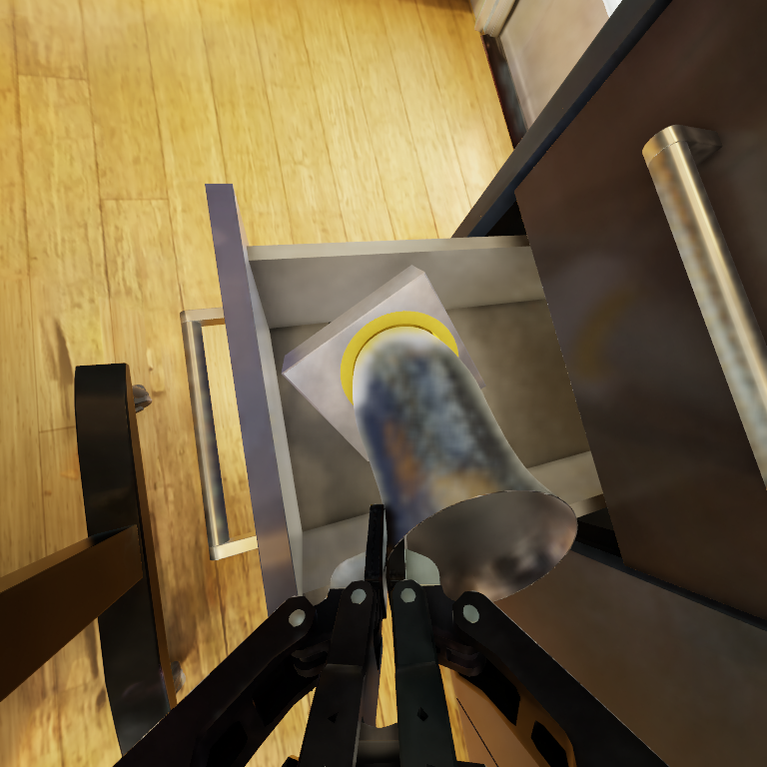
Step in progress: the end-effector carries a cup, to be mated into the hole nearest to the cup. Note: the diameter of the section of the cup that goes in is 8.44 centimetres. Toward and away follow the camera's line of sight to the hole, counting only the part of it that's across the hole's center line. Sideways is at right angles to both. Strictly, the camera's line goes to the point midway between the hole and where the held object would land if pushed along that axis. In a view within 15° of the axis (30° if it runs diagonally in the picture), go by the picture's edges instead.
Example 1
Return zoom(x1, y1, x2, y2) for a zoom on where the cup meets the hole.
zoom(190, 250, 580, 640)
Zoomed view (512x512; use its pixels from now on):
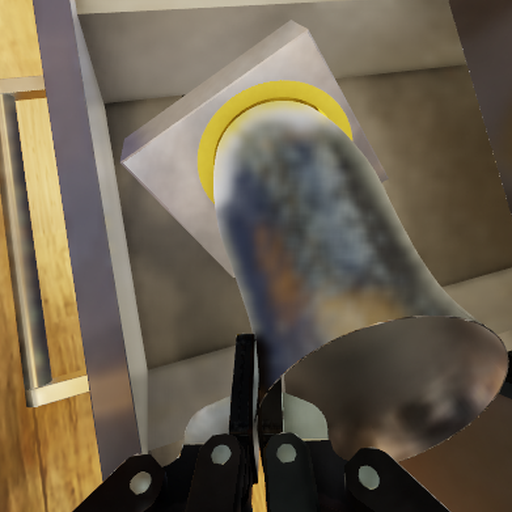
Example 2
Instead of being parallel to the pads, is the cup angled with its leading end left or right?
Left
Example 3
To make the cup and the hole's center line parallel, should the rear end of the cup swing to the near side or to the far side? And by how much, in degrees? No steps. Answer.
Near side, 1°
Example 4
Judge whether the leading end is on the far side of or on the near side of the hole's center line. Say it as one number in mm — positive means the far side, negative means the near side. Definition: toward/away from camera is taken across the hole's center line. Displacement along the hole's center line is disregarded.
-7.6
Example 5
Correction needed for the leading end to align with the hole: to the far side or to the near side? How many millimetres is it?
Far side, 7.6 mm
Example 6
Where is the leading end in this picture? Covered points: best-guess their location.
(277, 159)
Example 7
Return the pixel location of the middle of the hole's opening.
(277, 159)
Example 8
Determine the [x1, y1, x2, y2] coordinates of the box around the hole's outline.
[213, 97, 337, 212]
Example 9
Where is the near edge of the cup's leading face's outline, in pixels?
(249, 108)
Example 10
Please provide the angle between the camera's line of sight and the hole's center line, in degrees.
30°
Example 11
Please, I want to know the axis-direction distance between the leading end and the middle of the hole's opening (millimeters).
13.6 mm
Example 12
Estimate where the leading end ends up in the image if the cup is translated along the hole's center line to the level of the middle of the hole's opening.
(272, 150)
